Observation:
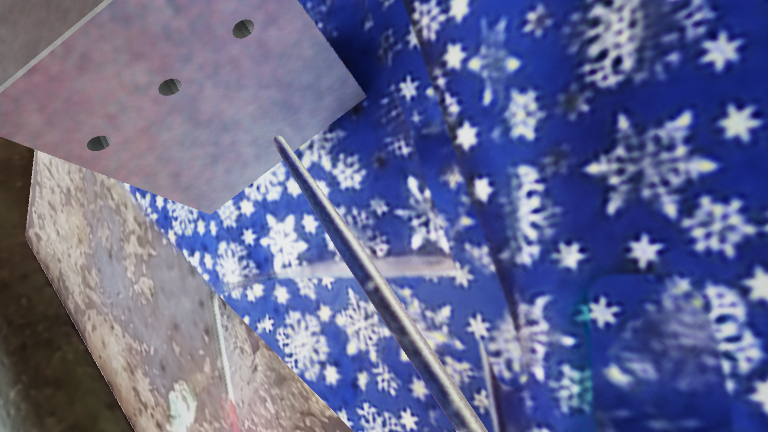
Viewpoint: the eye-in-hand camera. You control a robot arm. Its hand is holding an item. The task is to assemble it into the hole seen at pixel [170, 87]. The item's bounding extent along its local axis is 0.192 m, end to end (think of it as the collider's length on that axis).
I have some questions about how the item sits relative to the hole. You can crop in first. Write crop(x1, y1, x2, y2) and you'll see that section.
crop(150, 0, 490, 340)
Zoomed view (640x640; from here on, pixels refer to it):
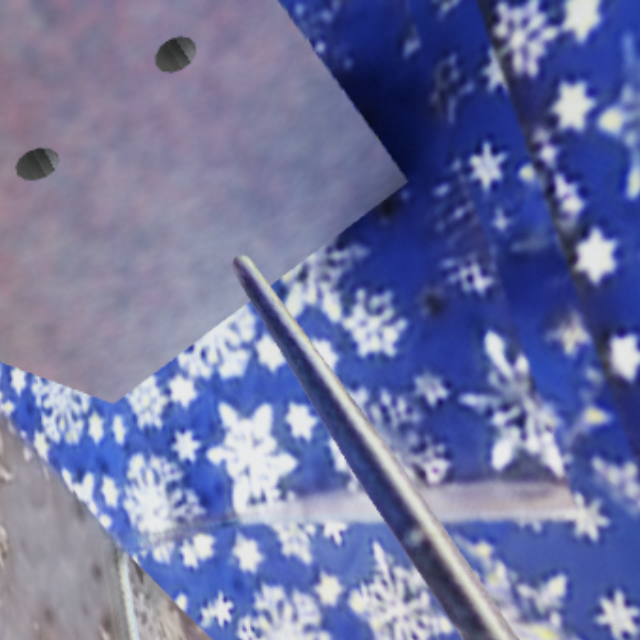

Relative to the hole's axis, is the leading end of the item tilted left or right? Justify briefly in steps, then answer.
Leading end at (235,255)
30 mm back along its center line: (376,468)
If it were straight, that would be at (368,466)
The difference has a component of 7.6 px right
At about 9.45 px/mm, that's 7.6 / 9.45 = 0.8 mm
Its rear end leans asin(0.8 / 30) = 2° that way, so its leading end points left
So: Left

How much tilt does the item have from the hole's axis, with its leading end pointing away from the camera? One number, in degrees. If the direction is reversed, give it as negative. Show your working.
If it were straight, the item would be seen about 58° from end-on
It's seen about 63° from end-on
Its rear end leans 63 - 58 = 5° away from the camera, so its leading end points towards the camera
So: -5

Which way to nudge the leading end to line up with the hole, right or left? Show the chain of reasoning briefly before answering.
Leading end at (235,255), hole at (37,164)
Gap along the axis ≈ 23.6 mm
Pushed straight in, it lands at (145,112)
Its miss has a component of 119.2 px right
Scale that way ≈ 8.42 px/mm
Offset = 119.2 / 8.42 = 14.2 mm
So: Left

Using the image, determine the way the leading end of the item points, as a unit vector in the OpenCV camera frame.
[-0.55, -0.80, 0.25]
